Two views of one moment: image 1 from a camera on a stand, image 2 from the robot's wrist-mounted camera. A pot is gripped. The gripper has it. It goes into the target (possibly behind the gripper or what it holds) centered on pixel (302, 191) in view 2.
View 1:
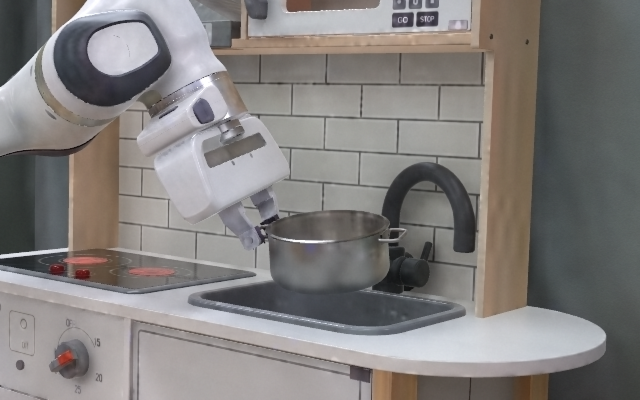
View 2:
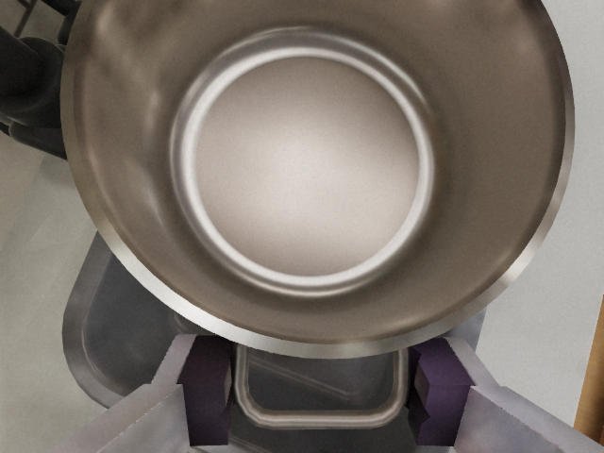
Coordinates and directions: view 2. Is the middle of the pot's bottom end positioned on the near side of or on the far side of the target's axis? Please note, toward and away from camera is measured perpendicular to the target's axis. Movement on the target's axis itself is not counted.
Far side
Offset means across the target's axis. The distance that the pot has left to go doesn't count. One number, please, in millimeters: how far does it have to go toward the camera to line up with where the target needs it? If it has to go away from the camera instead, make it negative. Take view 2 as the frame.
+4 mm
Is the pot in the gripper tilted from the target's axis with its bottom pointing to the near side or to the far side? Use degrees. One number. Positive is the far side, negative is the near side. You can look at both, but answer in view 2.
5
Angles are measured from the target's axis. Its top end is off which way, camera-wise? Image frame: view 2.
Toward the camera.
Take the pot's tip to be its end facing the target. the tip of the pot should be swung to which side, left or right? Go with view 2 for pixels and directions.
right
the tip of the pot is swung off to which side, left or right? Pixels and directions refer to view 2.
left
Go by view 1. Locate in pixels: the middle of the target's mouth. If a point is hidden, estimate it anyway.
(326, 301)
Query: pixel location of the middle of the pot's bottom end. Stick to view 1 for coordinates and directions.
(330, 279)
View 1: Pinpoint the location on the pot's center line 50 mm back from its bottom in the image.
(327, 230)
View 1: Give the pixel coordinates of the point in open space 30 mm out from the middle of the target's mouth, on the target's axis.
(327, 271)
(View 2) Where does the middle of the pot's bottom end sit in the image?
(309, 163)
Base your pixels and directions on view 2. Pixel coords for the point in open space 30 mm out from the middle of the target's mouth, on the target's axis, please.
(294, 171)
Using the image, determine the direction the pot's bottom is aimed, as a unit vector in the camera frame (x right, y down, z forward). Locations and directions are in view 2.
[-0.08, 0.11, 0.99]
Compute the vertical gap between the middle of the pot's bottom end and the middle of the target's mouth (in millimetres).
23 mm
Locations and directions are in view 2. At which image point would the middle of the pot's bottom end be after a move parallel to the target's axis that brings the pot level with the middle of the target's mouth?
(313, 180)
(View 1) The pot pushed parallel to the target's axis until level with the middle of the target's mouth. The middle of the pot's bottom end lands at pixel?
(329, 302)
